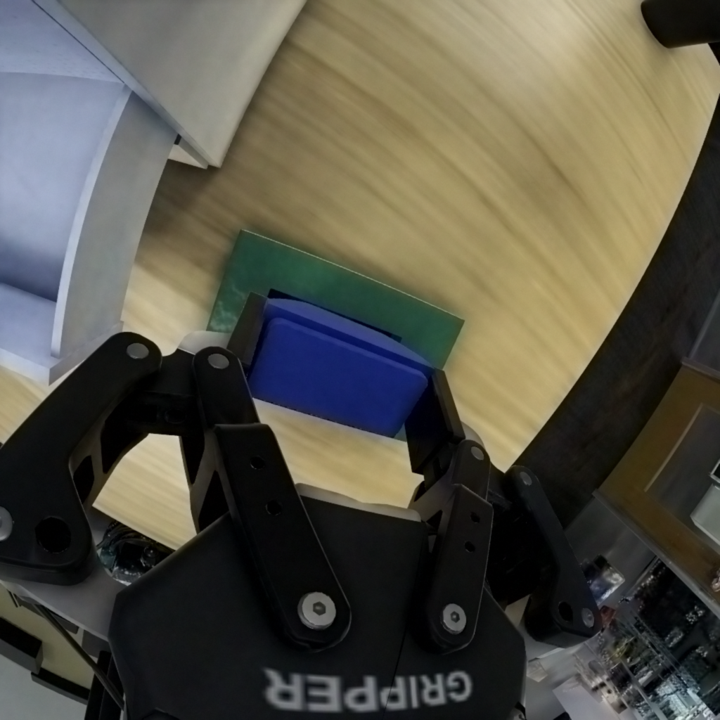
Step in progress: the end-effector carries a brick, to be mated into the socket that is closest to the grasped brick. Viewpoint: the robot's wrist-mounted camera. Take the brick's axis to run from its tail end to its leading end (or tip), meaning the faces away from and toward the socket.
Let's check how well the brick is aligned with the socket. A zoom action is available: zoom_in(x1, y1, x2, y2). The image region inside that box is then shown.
zoom_in(190, 160, 490, 460)
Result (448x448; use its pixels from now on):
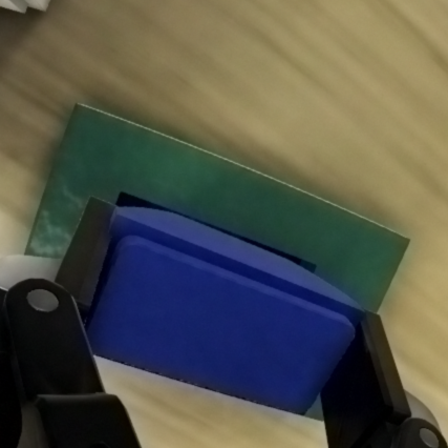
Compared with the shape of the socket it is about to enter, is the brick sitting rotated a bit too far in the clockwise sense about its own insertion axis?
Yes
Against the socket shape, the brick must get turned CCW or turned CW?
CCW
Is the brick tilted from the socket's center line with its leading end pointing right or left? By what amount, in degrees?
1° left
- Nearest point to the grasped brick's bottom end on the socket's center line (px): (213, 307)
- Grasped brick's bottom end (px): (207, 292)
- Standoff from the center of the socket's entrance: 25.7 mm
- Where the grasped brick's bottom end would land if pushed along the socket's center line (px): (197, 266)
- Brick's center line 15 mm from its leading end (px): (218, 319)
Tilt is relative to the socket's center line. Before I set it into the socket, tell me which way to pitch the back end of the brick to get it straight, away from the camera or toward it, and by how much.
Toward the camera by 8°
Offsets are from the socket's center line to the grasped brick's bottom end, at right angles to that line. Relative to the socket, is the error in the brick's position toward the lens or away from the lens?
Toward the lens
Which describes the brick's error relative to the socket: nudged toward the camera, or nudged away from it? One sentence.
It's nudged toward the camera.
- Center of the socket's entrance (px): (202, 279)
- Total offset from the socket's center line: 4.3 mm
